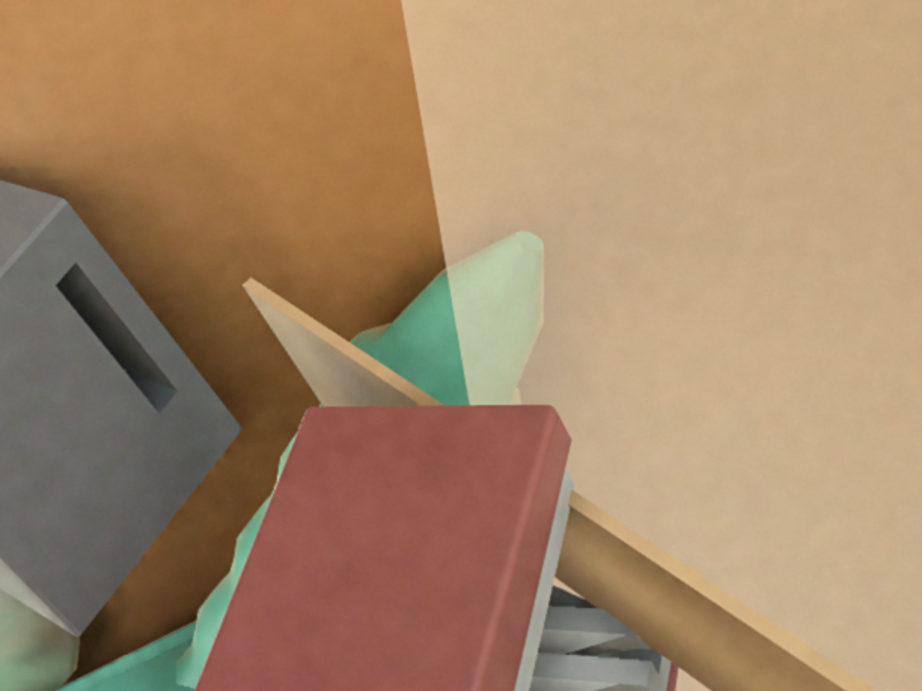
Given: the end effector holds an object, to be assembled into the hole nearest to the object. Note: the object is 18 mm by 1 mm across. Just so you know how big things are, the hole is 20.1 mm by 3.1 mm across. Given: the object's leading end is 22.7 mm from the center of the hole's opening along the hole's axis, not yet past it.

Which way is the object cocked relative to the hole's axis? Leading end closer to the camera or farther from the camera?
Farther
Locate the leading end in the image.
(289,346)
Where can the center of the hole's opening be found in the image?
(118,340)
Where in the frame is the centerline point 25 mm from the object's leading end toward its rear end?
(474,475)
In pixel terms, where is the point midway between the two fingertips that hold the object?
(496,539)
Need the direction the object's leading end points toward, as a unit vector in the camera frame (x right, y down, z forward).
[-0.52, -0.33, 0.79]
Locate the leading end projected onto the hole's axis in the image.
(270,399)
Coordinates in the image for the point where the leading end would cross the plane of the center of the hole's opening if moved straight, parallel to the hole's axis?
(136,293)
